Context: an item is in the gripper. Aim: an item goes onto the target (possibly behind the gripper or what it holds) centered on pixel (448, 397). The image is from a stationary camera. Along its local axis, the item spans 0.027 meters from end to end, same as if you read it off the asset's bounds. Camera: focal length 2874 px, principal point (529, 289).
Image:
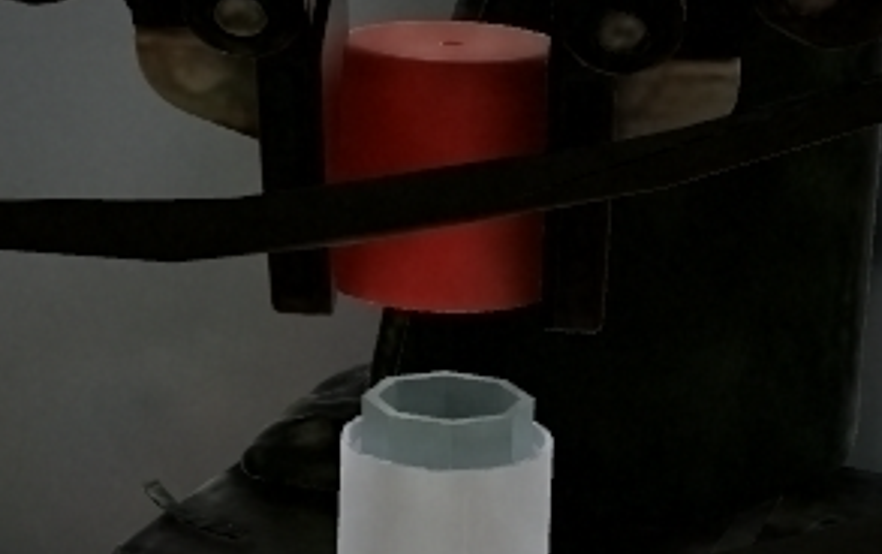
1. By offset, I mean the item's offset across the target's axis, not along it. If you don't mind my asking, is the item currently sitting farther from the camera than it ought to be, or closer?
farther
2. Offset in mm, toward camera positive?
-2.5 mm
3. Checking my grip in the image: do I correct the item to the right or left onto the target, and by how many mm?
Right, 1.0 mm
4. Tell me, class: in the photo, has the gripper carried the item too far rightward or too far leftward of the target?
It has carried it too far leftward.
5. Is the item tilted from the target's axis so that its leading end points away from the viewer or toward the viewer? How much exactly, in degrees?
0°
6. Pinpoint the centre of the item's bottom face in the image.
(443, 278)
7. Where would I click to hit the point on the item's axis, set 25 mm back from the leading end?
(451, 54)
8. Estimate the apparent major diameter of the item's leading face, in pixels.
240 px
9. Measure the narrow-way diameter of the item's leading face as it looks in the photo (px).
66 px
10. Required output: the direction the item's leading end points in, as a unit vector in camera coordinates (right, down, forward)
[-0.04, 0.96, 0.28]
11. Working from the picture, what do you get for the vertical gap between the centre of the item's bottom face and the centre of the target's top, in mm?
12.9 mm
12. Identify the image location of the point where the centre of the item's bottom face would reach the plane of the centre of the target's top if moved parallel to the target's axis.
(439, 389)
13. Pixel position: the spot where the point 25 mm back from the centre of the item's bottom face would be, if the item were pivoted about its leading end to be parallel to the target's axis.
(451, 54)
